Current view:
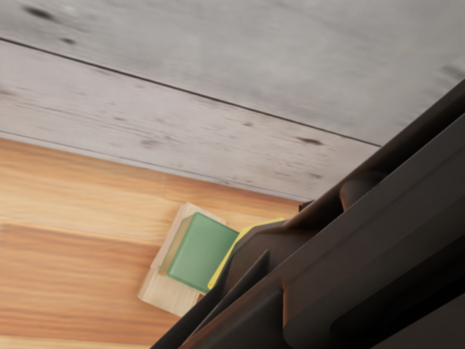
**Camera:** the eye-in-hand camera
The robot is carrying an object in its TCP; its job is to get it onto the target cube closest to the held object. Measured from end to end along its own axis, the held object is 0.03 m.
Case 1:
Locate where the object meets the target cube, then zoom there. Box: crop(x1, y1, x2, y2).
crop(110, 89, 370, 349)
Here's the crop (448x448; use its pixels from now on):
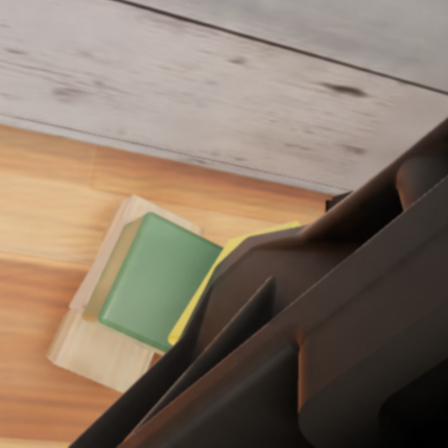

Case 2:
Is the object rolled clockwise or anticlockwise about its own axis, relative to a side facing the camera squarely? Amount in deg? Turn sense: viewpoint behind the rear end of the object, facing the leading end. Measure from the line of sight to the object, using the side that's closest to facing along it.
35° clockwise
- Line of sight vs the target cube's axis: 16°
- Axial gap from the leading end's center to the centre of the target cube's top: 10.5 mm

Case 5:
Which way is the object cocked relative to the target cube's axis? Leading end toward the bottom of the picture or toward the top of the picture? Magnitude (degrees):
2° down

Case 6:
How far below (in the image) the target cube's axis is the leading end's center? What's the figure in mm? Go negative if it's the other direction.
+7.4

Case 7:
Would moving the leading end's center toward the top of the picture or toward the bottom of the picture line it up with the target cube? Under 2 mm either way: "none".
Up
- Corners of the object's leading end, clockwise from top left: [230, 236], [314, 305], [258, 412], [164, 340]

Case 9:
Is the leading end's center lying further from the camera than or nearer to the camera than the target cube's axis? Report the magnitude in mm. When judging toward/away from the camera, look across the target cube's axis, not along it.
14.3 mm further

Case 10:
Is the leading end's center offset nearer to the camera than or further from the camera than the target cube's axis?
Further
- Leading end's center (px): [244, 322]
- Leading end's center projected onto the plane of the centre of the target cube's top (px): [228, 320]

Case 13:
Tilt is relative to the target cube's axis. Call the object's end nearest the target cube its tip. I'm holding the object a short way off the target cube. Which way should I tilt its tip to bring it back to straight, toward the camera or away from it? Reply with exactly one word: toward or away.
away

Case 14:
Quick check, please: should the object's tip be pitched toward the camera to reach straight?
No
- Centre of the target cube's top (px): [174, 287]
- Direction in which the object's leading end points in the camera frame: [-0.42, 0.25, 0.87]

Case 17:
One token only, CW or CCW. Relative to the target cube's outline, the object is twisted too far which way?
CW
